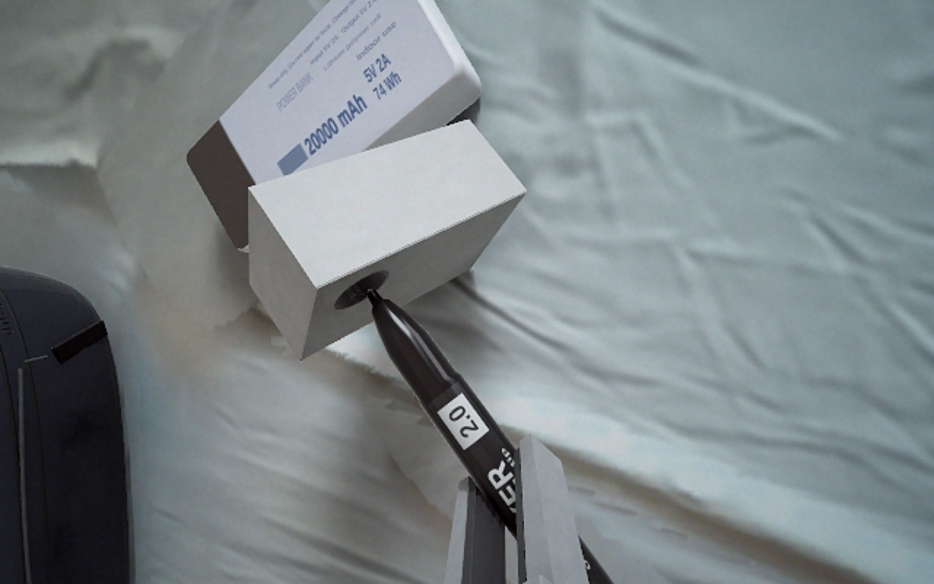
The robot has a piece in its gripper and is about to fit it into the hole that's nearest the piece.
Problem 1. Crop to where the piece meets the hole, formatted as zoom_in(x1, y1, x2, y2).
zoom_in(310, 250, 500, 440)
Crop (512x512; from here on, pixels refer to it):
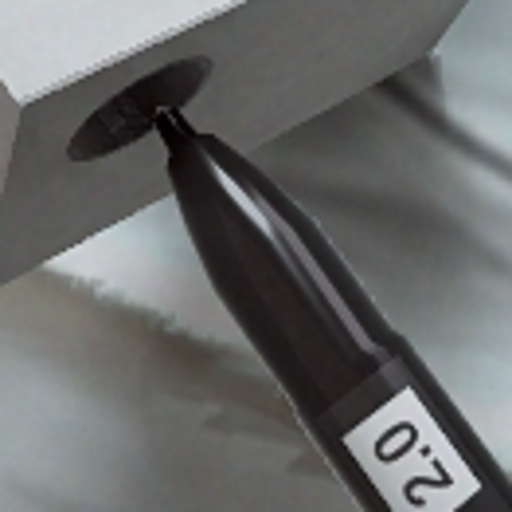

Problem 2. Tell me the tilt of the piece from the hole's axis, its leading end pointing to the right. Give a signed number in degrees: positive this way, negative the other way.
-0.7

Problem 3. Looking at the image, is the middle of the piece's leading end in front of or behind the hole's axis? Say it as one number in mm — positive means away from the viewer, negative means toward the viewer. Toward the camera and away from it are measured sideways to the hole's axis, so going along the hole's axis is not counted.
-0.2

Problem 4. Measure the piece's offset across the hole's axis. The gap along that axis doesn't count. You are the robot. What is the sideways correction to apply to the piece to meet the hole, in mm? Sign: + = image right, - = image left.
-1.7 mm

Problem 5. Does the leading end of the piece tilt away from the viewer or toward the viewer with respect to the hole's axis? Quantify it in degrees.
toward, 0.2°
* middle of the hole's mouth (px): (141, 109)
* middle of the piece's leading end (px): (157, 105)
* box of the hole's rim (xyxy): [74, 62, 205, 156]
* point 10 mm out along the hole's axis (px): (189, 179)
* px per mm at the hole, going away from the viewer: 2.7
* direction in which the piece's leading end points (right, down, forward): [-0.60, -0.78, 0.18]
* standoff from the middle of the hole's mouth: 0.7 mm
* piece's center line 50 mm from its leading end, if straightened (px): (410, 470)
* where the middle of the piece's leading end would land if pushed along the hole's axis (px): (153, 100)
